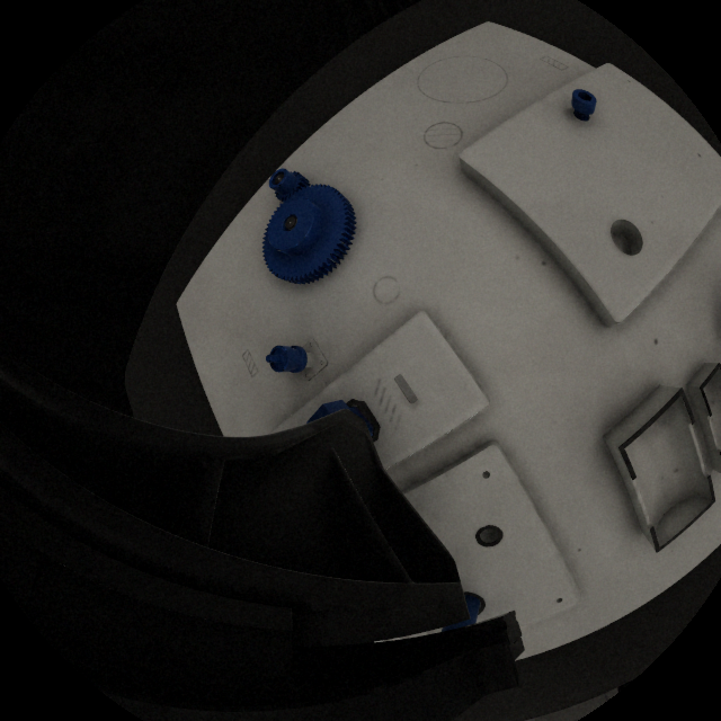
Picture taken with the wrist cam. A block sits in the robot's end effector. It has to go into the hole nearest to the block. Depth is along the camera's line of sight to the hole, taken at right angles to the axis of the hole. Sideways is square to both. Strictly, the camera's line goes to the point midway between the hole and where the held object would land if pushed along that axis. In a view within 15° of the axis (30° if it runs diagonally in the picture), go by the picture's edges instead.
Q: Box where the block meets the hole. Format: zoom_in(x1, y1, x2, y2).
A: zoom_in(280, 340, 400, 460)
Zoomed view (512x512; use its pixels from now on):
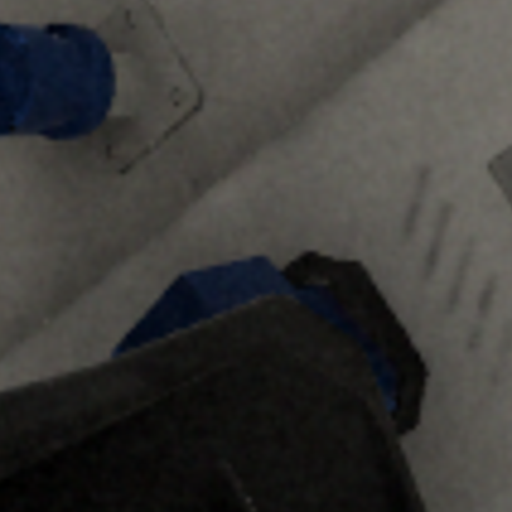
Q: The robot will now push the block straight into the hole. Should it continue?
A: Yes. It's lined up and straight, so push it straight in.
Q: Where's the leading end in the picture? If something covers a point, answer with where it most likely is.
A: (336, 348)
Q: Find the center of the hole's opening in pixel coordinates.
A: (345, 350)
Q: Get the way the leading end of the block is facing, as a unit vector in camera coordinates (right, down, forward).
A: [0.42, 0.01, 0.91]
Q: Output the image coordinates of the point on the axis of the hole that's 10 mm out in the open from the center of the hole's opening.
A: (303, 367)
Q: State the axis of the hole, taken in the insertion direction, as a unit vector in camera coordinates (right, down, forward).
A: [0.44, 0.01, 0.90]
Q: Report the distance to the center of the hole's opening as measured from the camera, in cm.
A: 14.0 cm
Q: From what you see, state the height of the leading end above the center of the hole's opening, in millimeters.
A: 1.4
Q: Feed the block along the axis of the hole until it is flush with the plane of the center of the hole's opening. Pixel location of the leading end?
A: (342, 345)
